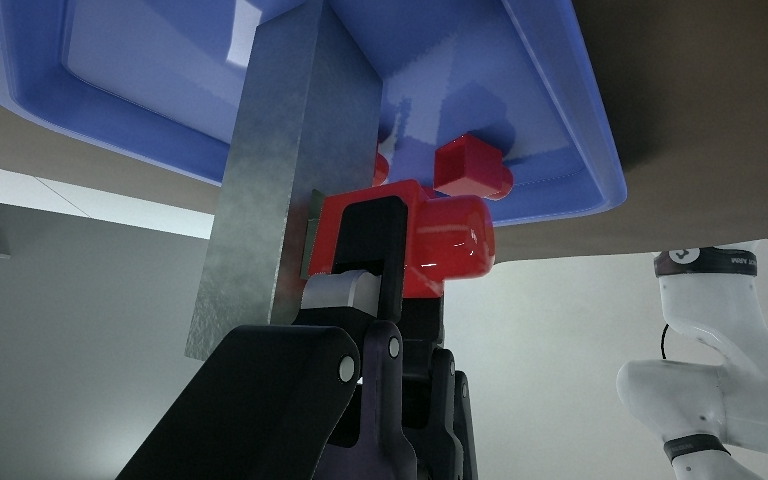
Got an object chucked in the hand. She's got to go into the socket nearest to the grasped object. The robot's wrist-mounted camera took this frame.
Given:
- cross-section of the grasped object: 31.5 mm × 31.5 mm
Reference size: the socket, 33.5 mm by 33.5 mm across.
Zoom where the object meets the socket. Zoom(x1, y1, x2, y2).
zoom(240, 100, 550, 410)
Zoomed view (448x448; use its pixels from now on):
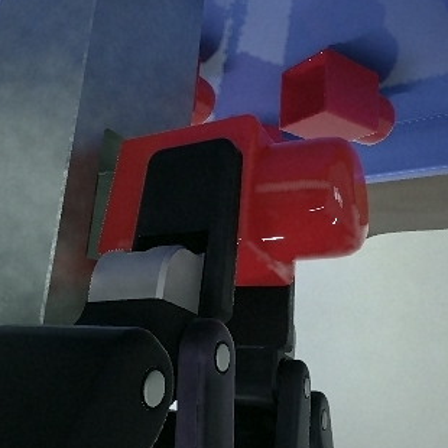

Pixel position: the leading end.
(146,216)

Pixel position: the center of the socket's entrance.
(135,205)

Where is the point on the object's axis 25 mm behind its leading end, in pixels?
(227,208)

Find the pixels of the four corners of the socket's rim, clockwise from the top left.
(104,126), (173,166), (161,272), (84,257)

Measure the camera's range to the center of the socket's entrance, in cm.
12.7 cm

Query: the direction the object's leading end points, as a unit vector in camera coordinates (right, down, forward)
[-0.87, 0.10, 0.48]

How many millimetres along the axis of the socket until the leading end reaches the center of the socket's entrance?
3.5 mm

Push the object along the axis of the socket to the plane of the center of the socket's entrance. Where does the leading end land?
(136,217)

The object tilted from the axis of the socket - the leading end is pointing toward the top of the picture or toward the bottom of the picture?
Down

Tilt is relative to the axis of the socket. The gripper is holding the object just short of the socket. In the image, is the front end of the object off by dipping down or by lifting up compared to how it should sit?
down

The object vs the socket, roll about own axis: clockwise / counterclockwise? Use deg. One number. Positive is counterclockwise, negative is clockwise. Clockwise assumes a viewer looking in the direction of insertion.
-10

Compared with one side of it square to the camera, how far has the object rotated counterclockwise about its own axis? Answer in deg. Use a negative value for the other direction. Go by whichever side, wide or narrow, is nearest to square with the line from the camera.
-26

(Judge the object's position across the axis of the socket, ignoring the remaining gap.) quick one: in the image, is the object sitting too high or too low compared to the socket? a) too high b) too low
b

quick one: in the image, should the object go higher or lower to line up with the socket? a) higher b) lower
a
